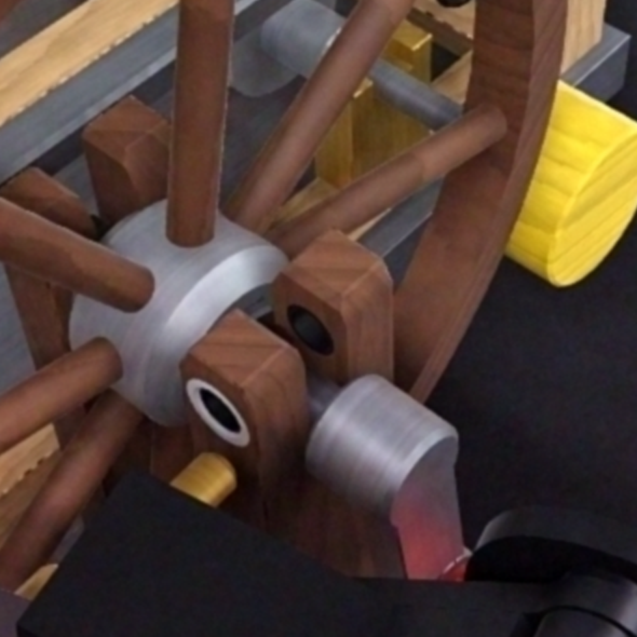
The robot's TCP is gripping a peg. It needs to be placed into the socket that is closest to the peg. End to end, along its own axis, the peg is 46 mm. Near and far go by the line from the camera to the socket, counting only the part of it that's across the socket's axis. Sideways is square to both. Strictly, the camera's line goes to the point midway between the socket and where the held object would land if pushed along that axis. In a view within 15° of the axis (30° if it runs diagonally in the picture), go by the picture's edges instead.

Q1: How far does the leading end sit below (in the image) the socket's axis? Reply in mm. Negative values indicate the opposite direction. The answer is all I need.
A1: 4.4
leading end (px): x=224, y=465
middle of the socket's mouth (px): x=218, y=412
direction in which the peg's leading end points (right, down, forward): [0.62, -0.60, 0.51]
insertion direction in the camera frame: [0.64, -0.60, 0.48]
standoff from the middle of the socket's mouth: 3.2 mm
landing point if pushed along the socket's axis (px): x=245, y=445
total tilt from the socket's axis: 2°
